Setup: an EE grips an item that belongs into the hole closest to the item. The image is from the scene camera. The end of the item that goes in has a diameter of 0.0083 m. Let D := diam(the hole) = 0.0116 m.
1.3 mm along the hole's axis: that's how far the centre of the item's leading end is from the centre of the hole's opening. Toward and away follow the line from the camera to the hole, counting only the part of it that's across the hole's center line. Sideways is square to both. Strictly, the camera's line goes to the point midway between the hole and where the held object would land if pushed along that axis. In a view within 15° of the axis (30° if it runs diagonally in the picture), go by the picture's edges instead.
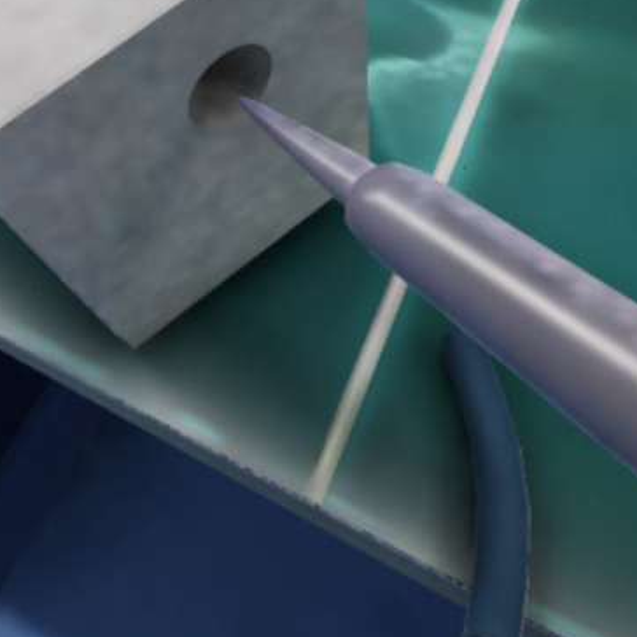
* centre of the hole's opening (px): (230, 88)
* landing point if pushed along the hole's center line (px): (230, 90)
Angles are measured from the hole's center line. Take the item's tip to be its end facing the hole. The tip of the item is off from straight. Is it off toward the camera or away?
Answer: away
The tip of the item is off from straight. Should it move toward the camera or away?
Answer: toward
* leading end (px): (237, 97)
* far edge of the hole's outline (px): (251, 107)
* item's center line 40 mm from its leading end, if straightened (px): (545, 390)
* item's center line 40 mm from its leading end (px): (563, 332)
